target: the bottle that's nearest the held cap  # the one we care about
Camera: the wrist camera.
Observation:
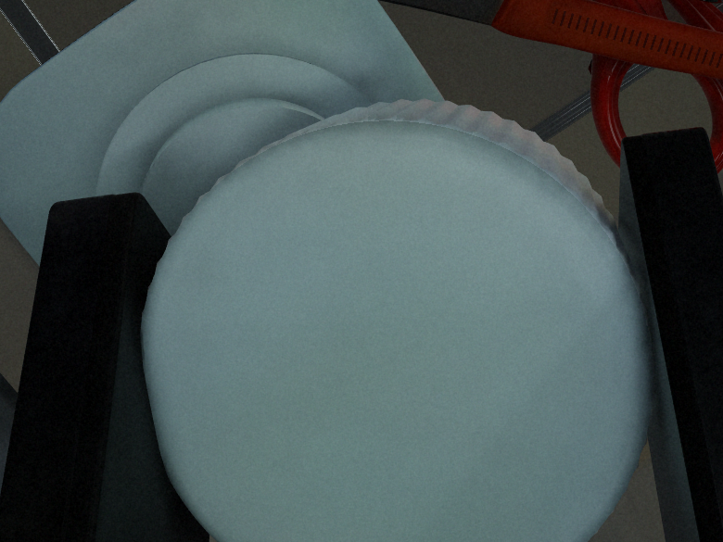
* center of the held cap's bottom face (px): [420, 312]
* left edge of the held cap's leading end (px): [211, 310]
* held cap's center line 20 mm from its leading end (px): [390, 381]
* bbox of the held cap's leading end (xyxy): [211, 98, 636, 512]
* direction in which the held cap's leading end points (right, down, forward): [0.07, -0.17, 0.98]
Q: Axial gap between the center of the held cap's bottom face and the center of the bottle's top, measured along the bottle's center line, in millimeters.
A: Can't tell exactly from nearly end-on: about 17 to 30 mm. A side view would settle it.
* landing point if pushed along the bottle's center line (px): [382, 257]
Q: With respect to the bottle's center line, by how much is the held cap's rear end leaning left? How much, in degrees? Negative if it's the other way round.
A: 18
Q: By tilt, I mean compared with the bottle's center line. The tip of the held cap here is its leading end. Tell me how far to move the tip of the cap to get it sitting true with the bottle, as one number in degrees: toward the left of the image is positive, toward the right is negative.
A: 18°
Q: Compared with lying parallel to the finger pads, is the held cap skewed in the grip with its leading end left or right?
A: right
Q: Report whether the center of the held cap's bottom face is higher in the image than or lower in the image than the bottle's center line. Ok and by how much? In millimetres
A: lower, 3.9 mm
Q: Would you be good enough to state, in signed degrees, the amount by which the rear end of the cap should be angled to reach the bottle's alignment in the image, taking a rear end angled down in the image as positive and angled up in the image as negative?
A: +2°
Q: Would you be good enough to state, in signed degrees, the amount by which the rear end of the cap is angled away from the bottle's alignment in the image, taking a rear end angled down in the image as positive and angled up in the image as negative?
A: -2°
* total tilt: 18°
